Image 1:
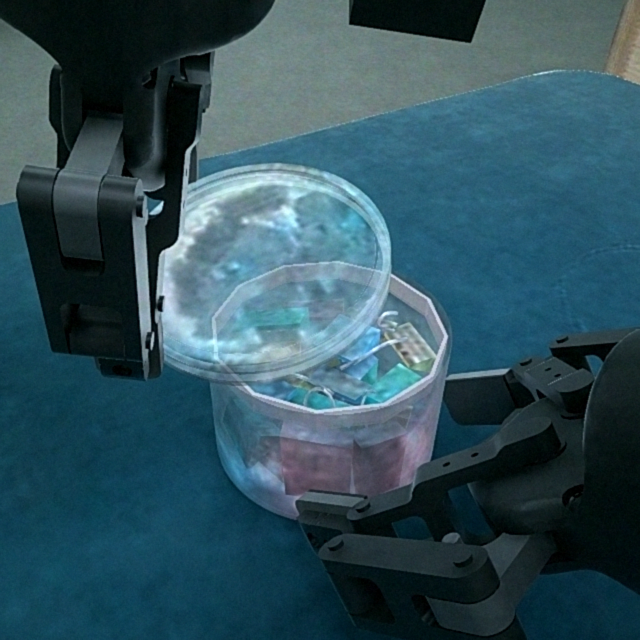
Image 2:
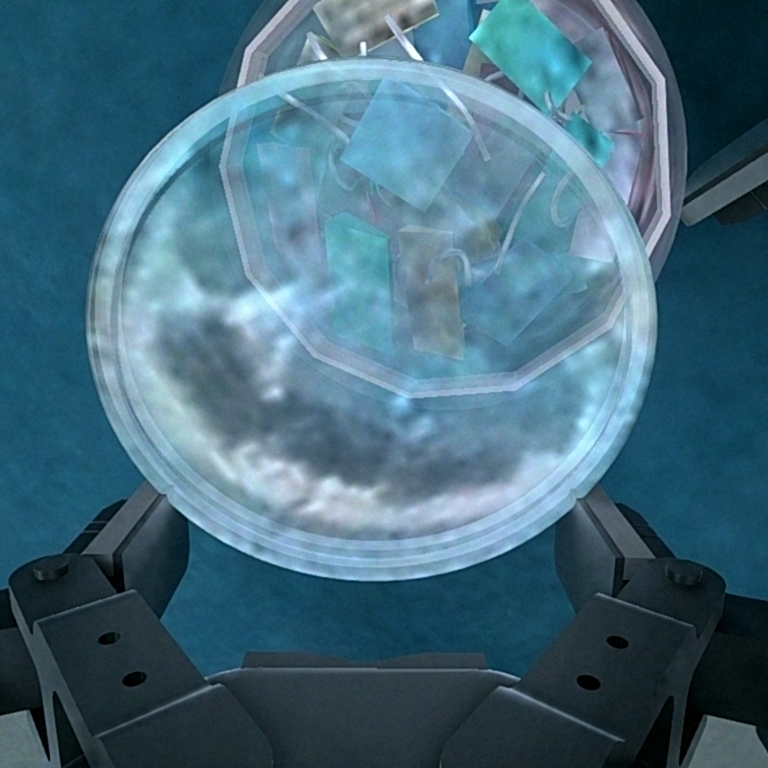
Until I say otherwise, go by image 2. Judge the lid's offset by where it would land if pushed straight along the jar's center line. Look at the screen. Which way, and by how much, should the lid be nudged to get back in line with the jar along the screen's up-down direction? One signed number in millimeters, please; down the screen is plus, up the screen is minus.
-27 mm

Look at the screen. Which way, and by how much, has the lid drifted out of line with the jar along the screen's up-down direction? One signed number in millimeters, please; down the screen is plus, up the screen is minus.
+27 mm

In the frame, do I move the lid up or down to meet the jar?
up

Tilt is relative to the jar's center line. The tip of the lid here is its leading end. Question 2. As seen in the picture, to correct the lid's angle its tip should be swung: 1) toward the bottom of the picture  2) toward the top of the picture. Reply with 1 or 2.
1

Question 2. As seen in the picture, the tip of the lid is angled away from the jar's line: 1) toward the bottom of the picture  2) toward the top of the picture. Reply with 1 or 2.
2

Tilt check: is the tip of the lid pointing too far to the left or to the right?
left

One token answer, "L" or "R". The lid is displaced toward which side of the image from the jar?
L

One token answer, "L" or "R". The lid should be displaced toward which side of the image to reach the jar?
R

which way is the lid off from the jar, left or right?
left
